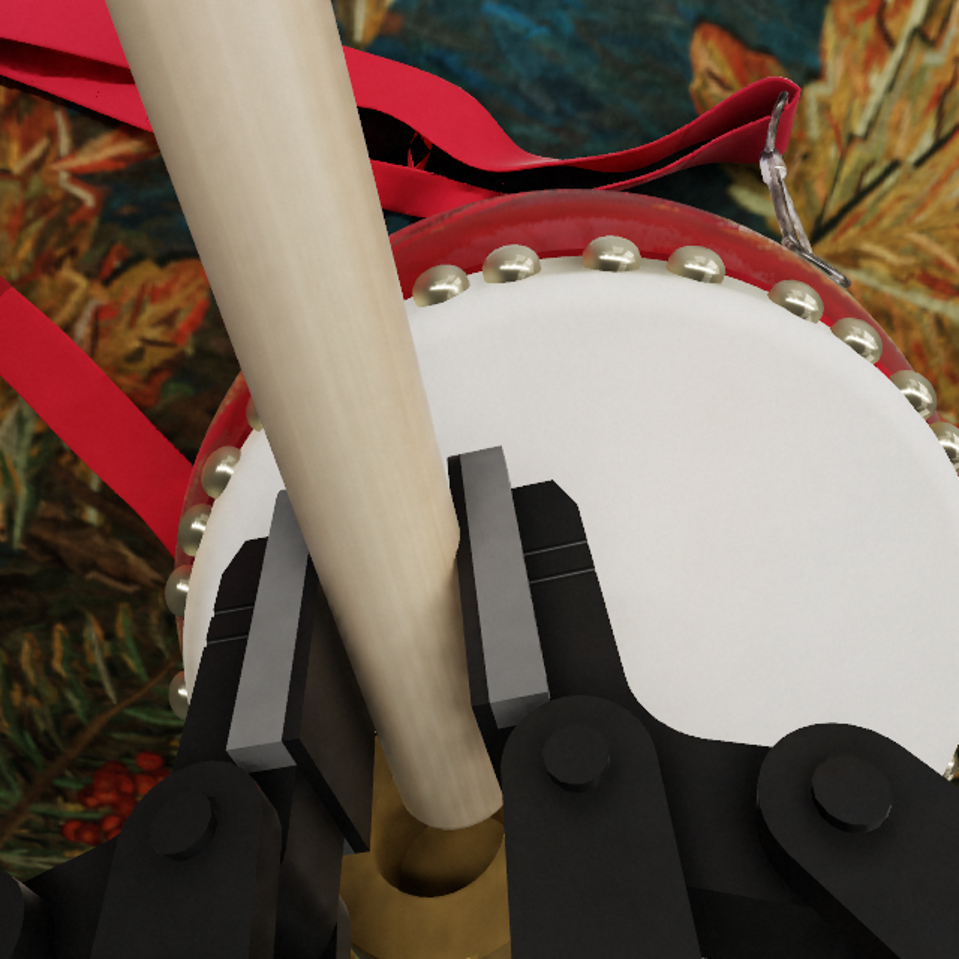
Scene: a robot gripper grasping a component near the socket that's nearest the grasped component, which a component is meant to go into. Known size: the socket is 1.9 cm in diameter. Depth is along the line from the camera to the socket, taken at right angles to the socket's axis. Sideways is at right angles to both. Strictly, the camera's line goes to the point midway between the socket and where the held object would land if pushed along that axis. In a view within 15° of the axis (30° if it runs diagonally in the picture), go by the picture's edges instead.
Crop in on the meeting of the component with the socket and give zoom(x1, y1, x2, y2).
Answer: zoom(150, 389, 720, 959)
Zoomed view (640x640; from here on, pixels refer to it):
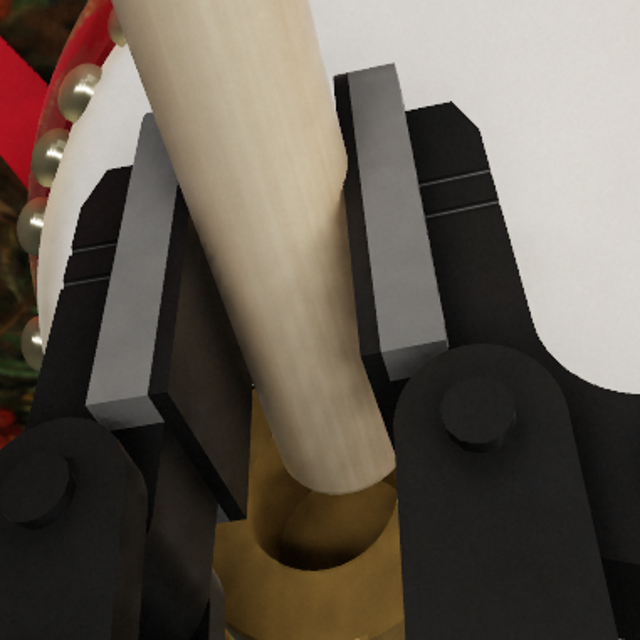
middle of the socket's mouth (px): (321, 487)
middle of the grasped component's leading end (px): (347, 442)
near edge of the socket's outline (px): (352, 560)
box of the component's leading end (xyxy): [283, 391, 412, 500]
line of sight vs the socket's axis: 28°
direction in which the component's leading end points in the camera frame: [0.20, 0.86, 0.47]
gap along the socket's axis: 9.6 mm
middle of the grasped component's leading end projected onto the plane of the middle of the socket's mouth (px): (363, 481)
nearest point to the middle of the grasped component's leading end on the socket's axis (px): (302, 449)
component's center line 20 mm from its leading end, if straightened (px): (307, 344)

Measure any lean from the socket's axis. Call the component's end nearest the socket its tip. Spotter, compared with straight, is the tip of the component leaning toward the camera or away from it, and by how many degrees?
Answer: Toward the camera, 12°

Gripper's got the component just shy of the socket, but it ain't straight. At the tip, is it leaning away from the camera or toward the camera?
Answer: Toward
